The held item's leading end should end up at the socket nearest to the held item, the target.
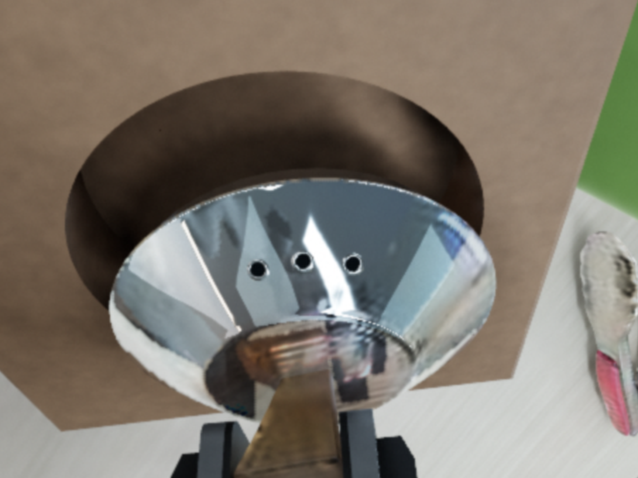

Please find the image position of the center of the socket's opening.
(276, 254)
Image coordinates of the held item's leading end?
(300, 295)
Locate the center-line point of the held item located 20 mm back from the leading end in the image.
(308, 374)
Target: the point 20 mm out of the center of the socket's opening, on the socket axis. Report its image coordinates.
(282, 336)
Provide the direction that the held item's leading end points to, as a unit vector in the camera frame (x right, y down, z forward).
[-0.06, -0.84, 0.53]
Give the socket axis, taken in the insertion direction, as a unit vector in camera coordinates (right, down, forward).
[-0.06, -0.85, 0.53]
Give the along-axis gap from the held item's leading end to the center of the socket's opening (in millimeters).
1
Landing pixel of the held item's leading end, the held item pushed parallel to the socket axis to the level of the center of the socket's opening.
(299, 290)
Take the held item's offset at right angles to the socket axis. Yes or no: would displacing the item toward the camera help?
Yes
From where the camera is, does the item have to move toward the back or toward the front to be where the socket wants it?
front
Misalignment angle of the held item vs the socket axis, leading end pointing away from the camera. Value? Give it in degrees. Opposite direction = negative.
0
